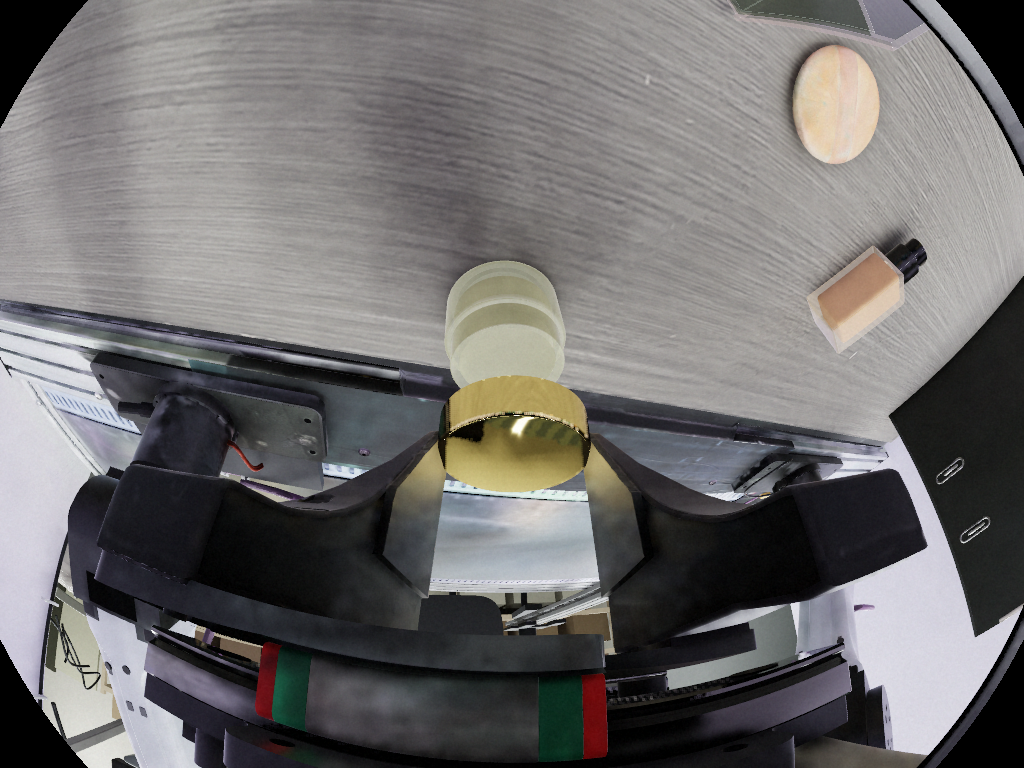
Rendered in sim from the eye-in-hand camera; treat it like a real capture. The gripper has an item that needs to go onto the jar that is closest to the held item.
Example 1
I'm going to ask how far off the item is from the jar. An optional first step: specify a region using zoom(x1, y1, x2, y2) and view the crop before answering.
zoom(350, 270, 590, 510)
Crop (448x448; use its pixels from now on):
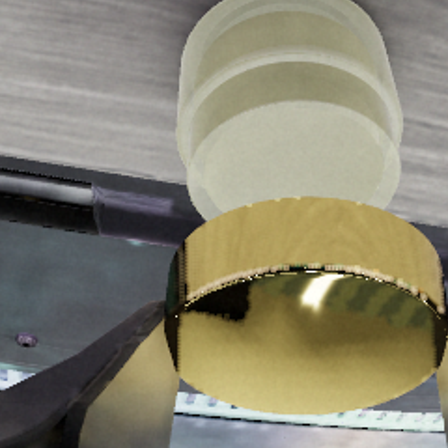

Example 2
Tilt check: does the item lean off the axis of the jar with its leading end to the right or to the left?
Right

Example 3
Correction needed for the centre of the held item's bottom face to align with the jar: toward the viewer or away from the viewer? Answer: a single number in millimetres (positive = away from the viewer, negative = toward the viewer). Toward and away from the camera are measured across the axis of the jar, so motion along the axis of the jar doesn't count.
-2.1

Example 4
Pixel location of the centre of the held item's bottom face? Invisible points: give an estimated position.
[305, 288]

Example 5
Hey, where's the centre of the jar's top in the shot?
[294, 182]

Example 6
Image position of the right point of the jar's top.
[401, 172]

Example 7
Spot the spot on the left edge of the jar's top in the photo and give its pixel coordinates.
[187, 192]

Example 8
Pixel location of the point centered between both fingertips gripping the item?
[306, 299]

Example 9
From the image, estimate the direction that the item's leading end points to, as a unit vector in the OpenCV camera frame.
[-0.01, -0.75, 0.66]

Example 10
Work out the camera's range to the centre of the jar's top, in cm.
16.4 cm

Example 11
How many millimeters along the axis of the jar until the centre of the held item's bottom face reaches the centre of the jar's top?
27.3 mm

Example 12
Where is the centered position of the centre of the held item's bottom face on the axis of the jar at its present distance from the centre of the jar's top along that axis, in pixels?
[304, 282]

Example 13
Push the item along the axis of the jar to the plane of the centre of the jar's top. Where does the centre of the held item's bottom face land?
[296, 188]
